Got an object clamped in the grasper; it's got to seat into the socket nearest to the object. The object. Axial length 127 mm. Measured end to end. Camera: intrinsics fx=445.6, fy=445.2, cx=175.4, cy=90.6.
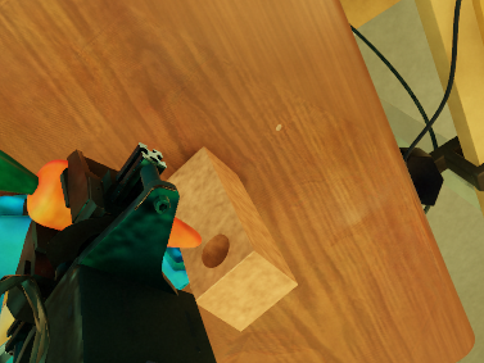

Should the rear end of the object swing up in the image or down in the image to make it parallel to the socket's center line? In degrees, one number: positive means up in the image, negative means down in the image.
12

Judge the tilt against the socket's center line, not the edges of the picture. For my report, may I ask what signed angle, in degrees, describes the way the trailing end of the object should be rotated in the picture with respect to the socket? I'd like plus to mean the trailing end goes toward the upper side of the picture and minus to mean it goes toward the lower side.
+12°

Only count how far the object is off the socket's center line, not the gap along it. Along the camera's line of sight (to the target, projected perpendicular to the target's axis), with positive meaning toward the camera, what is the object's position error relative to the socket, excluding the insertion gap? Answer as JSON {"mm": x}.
{"mm": -2.4}

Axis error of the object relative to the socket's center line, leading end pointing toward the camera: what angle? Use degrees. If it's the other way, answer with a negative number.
-3

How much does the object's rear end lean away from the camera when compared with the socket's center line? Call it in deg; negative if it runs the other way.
-3

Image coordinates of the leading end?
[200, 241]

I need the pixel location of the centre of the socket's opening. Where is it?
[215, 250]

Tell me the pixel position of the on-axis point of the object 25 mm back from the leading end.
[163, 228]

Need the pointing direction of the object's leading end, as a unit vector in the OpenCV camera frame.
[0.75, 0.42, 0.50]

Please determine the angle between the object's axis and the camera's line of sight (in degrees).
49°

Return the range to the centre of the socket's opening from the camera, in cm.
25.2 cm

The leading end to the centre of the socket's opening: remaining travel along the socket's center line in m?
0.0099 m

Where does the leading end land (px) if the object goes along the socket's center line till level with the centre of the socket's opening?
[212, 250]
